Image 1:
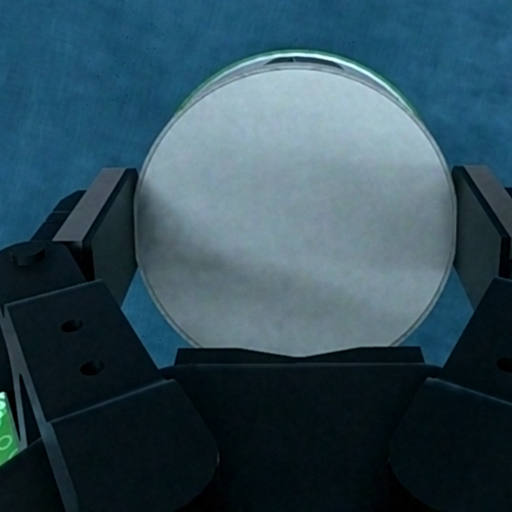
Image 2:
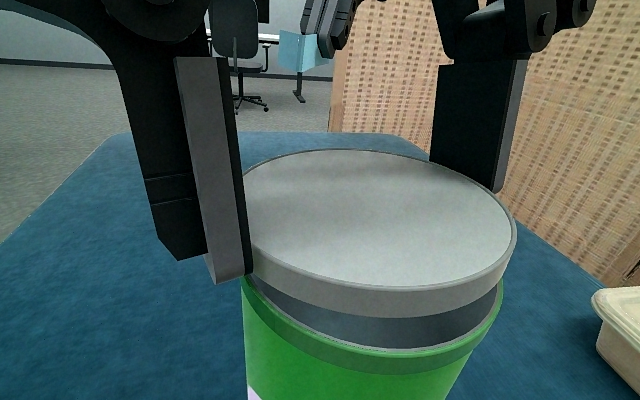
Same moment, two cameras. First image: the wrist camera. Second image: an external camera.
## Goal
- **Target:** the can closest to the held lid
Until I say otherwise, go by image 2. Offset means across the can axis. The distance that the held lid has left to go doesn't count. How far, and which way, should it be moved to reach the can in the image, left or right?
2.4 mm right
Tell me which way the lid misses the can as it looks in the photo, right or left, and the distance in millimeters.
Left, 2.4 millimeters
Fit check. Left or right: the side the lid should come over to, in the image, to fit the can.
Right
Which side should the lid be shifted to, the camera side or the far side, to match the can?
The camera side, 2.8 mm.
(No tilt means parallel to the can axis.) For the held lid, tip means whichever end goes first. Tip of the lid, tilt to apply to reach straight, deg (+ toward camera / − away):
-2°
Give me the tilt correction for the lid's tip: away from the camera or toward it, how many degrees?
Away from the camera, 2°
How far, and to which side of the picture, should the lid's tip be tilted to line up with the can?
3° to the left
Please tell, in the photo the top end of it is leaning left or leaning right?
left
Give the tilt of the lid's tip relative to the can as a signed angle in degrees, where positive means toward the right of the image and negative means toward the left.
+3°
